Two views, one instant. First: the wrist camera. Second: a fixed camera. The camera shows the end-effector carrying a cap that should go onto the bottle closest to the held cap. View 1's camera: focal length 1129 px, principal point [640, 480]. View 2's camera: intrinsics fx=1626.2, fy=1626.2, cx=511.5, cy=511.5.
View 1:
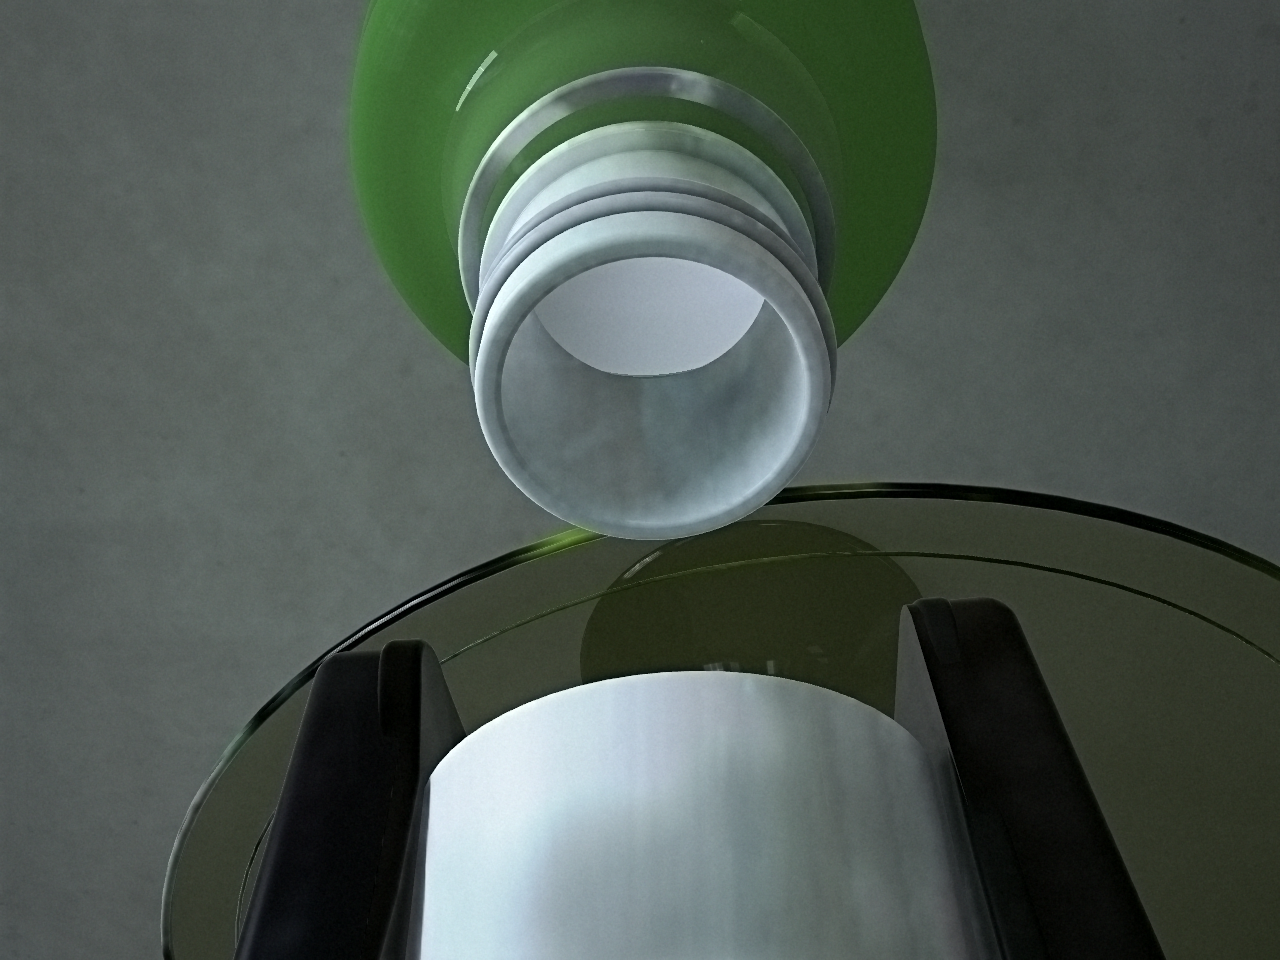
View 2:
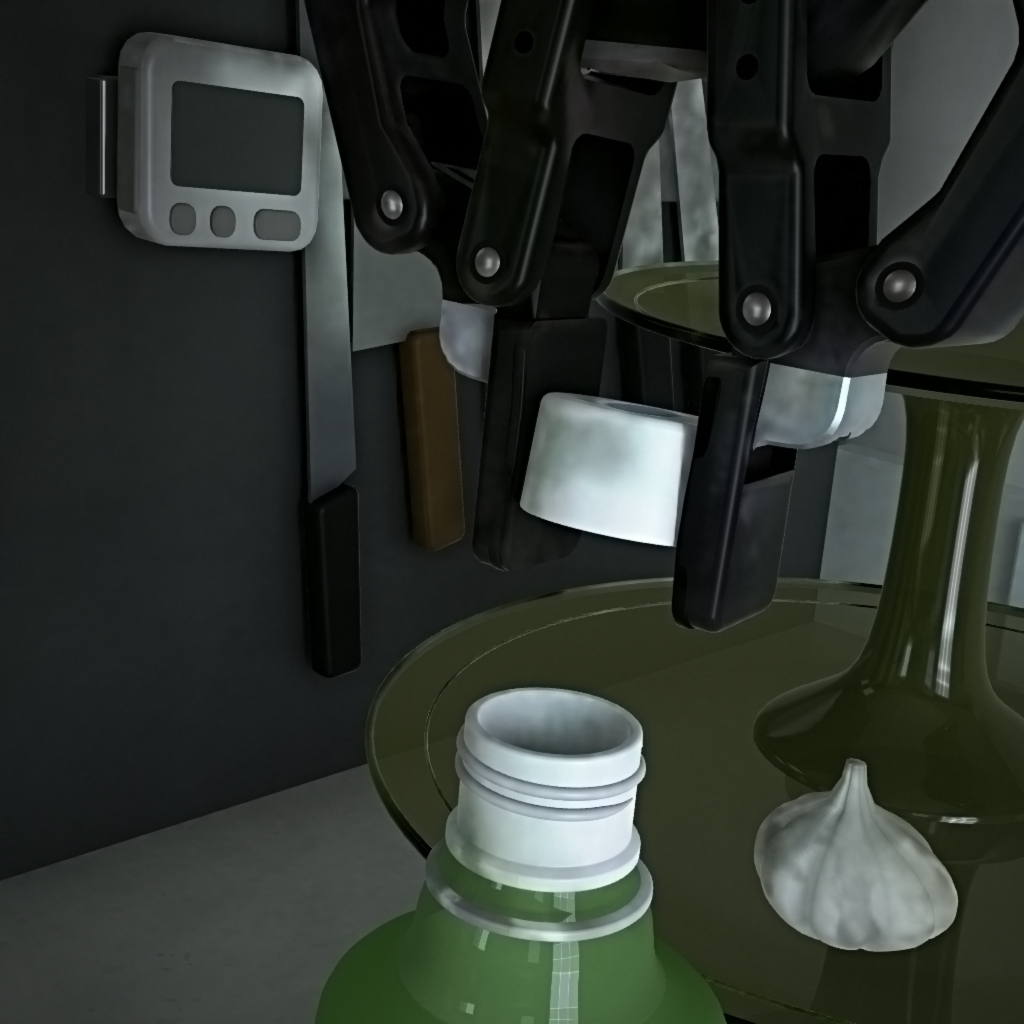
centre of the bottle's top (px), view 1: [653, 402]
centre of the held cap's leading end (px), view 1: [679, 822]
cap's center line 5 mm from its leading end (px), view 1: [684, 905]
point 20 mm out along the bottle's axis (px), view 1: [663, 578]
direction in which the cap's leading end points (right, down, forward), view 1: [-0.03, -0.70, 0.72]
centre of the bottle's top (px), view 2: [554, 720]
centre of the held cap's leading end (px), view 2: [620, 524]
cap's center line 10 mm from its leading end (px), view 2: [633, 457]
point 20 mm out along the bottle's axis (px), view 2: [566, 589]
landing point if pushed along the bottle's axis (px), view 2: [603, 697]
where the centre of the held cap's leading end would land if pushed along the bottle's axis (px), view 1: [662, 539]
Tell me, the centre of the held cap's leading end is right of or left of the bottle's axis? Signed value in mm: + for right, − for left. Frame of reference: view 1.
0.1
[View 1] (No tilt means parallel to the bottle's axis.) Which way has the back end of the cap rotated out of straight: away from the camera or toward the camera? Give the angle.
Away from the camera, 10°
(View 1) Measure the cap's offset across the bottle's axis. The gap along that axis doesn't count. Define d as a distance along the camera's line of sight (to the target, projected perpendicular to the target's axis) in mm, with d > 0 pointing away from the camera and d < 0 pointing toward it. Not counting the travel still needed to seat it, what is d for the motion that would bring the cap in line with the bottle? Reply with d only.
-12.4
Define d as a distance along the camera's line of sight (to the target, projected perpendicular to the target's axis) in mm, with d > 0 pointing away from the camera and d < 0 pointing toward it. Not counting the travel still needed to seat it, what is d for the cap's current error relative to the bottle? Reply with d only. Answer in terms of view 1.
12.4
